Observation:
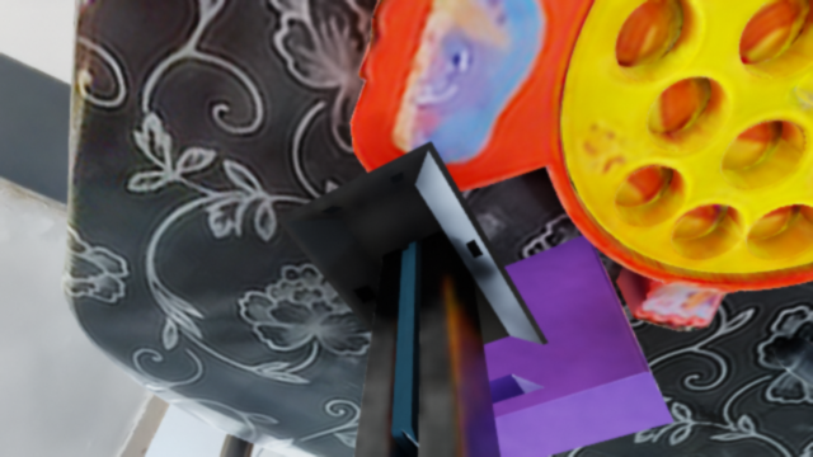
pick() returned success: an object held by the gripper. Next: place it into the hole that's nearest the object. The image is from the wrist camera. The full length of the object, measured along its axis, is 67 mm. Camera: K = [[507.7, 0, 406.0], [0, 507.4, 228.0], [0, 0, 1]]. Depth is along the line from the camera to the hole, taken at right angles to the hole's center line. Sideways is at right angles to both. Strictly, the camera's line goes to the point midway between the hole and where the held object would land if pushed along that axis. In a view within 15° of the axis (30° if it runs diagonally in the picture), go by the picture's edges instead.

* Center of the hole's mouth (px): (482,395)
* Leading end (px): (478,355)
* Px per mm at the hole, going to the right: 3.0
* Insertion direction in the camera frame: [0.51, 0.72, 0.48]
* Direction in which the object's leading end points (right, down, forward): [0.50, 0.73, 0.46]
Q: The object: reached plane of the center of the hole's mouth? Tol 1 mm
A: No
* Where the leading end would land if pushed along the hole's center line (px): (514,404)
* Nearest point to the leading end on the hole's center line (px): (445,348)
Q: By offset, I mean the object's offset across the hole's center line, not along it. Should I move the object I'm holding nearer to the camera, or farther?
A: I should move it farther.
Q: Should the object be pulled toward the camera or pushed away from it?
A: pushed
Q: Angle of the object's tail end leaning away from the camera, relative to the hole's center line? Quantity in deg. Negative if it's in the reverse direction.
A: 0.8
